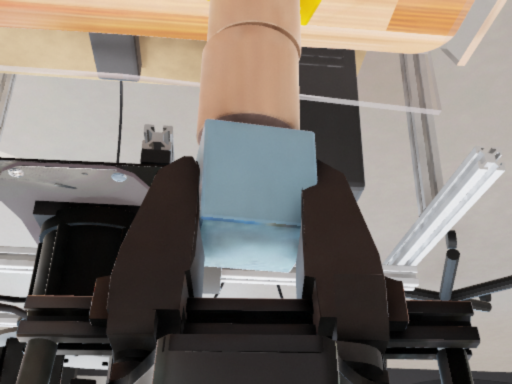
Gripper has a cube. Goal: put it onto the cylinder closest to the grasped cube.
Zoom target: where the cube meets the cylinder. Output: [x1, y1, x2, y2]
[170, 30, 400, 260]
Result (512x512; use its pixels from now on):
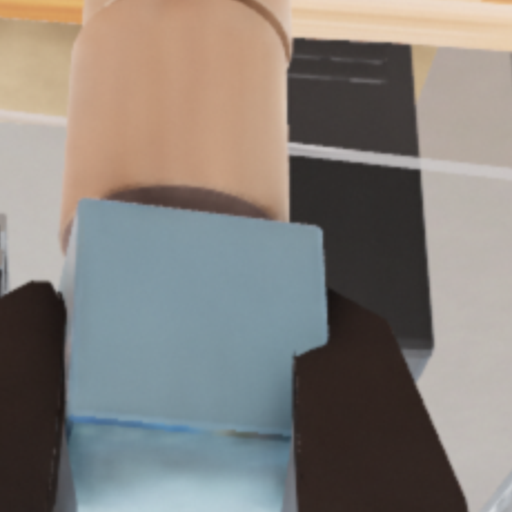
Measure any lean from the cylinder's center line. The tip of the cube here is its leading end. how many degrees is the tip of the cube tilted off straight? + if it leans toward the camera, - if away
-1.6°
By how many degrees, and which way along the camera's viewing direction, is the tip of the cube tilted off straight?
1.6° away from the camera
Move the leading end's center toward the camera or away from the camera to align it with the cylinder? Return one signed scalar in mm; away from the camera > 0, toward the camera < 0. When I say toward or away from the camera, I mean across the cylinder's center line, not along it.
-0.8
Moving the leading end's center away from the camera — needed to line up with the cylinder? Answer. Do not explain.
no
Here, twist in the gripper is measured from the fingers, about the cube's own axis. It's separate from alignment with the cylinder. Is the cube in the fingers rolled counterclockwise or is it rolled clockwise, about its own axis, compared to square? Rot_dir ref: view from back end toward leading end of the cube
clockwise
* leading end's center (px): (177, 277)
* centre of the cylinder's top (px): (174, 250)
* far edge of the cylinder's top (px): (173, 308)
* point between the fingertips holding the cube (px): (180, 348)
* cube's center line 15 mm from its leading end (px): (176, 382)
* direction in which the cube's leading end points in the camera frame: [0.01, -0.87, 0.48]
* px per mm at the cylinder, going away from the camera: 4.2
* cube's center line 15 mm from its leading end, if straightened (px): (175, 384)
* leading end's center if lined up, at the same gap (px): (173, 273)
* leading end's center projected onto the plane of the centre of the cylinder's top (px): (178, 254)
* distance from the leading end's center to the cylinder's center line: 1.0 mm
